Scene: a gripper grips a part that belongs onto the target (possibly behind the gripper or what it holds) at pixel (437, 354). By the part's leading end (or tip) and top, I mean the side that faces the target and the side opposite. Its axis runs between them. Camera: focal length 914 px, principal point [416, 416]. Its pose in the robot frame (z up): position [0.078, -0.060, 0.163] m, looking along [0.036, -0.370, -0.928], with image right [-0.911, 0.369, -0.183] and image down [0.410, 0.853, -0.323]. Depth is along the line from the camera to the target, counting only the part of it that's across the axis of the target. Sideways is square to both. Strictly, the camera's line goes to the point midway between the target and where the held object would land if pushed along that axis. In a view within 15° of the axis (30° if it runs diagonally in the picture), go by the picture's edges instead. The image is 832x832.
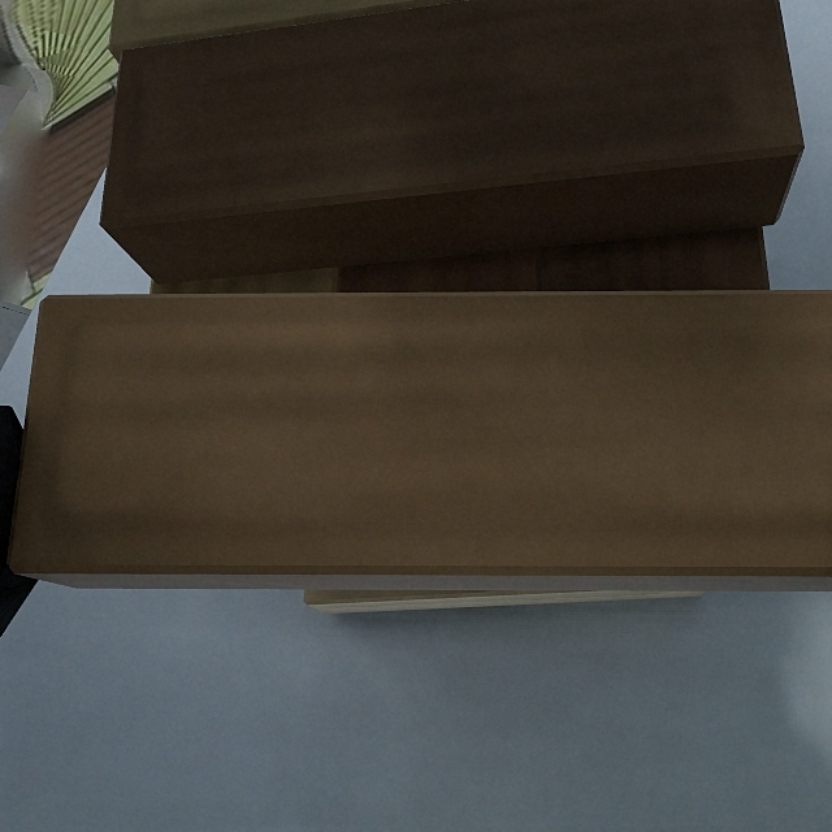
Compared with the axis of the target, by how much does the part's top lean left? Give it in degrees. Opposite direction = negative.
-7

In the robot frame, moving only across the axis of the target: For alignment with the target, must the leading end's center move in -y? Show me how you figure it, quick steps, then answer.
Move right ≈ 2.5 mm, along [-1.00, 0.00, 0.00]
Move away from the camera ≈ 14.2 mm, along [0.00, -1.00, 0.00]
y: 2.5 × 0.0 + 14.2 × -1.0 = -14.2 mm
So: Yes

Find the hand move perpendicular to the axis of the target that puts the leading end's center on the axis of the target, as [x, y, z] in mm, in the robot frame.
[-2.5, -14.2, 0.0]

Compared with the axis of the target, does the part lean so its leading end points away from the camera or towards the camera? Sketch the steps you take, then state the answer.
Leading end at [457, 464]
10 mm back along its center line: [459, 435]
If it were straight, that would be at [439, 429]
The difference has a component of 13.4 px towards the camera
At about 12.07 px/mm, that's 13.4 / 12.07 = 1.1 mm
Its top leans asin(1.1 / 10) = 6° that way, so its leading end points away from the camera
So: Away

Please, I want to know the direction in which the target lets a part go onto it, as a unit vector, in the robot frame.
[0.00, 0.00, -1.00]

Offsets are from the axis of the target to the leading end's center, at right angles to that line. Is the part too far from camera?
No

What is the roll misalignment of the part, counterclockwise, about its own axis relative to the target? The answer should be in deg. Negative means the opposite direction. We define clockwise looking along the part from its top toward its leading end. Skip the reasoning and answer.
-1

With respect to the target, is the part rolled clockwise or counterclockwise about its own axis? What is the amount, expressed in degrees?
Clockwise, 1°

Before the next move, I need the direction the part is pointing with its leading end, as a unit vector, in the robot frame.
[0.12, -0.11, -0.99]

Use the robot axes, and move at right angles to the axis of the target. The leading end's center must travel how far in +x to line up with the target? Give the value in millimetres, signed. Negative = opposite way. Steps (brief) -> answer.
Move right ≈ 2.5 mm, along [-1.00, 0.00, 0.00]
Move away from the camera ≈ 14.2 mm, along [0.00, -1.00, 0.00]
x: 2.5 × -1.0 + 14.2 × 0.0 = -2.5 mm
So: -2.5

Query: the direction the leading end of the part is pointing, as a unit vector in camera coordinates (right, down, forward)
[0.03, 0.27, 0.96]

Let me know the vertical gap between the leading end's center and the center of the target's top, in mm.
7.9 mm

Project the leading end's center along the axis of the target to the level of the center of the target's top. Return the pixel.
[469, 486]
